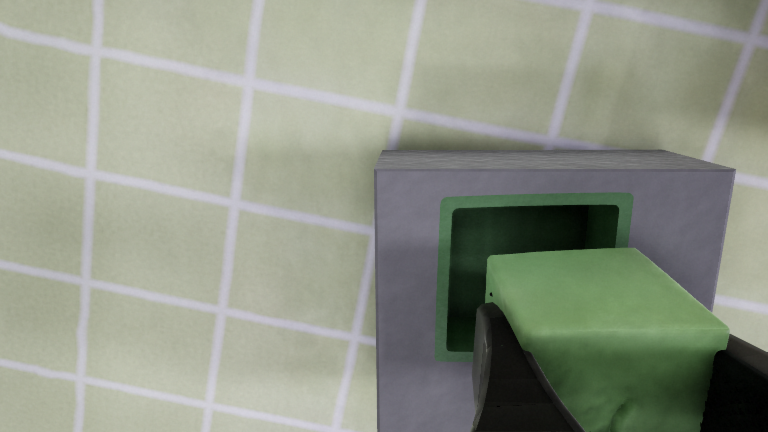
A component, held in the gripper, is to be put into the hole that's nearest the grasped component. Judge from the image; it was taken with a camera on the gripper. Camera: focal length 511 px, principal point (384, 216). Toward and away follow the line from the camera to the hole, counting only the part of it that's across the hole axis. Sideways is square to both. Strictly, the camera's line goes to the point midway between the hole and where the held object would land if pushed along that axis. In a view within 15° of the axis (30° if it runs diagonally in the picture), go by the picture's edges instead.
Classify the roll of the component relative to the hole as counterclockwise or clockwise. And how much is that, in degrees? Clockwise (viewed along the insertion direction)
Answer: 1° counterclockwise

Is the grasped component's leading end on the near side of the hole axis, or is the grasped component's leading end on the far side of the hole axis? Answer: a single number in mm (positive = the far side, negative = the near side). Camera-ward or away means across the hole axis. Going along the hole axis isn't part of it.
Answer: +8.5

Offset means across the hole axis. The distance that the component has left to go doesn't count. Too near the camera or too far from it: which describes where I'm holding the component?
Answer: Too far from it.

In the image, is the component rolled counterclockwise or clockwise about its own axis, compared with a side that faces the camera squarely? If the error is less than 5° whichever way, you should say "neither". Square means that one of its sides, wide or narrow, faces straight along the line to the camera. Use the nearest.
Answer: Clockwise

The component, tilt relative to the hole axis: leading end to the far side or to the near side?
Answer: Near side

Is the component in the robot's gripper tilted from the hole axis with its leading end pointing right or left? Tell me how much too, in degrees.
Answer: 2° left

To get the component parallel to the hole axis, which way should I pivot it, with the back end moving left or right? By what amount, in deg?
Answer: 2° left
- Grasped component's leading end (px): (556, 316)
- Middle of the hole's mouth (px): (528, 281)
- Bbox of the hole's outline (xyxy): [446, 203, 619, 354]
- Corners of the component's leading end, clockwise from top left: (485, 250), (638, 247), (621, 377), (480, 380)
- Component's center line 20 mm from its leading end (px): (588, 363)
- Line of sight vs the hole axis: 25°
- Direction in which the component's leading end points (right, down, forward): [0.00, -0.29, 0.96]
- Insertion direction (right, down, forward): [0.05, -0.25, 0.97]
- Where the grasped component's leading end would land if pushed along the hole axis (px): (549, 305)
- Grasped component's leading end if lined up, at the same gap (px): (534, 291)
